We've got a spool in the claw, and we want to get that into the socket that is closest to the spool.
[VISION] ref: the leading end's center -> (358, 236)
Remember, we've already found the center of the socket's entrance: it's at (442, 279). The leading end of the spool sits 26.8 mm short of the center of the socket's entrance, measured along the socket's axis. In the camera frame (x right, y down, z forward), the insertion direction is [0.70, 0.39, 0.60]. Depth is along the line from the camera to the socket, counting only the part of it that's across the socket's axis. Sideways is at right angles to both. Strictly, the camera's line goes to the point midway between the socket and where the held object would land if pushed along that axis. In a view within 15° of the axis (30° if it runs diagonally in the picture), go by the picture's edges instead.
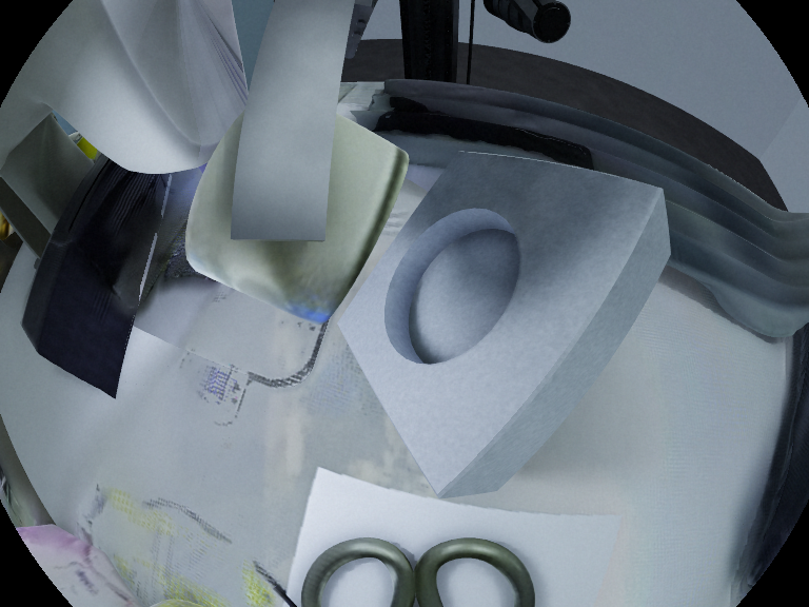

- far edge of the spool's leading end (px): (351, 227)
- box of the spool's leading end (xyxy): [318, 153, 411, 327]
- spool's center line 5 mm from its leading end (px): (338, 226)
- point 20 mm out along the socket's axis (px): (388, 241)
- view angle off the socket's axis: 50 deg
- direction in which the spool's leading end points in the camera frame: [0.84, 0.39, 0.37]
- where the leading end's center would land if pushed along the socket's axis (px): (437, 288)

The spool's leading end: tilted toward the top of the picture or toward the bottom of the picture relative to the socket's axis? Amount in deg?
6 deg up

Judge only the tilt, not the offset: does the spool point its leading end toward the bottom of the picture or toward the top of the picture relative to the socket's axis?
up

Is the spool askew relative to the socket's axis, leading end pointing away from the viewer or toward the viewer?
toward

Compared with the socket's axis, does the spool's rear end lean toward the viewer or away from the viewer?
away
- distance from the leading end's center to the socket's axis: 2.9 mm
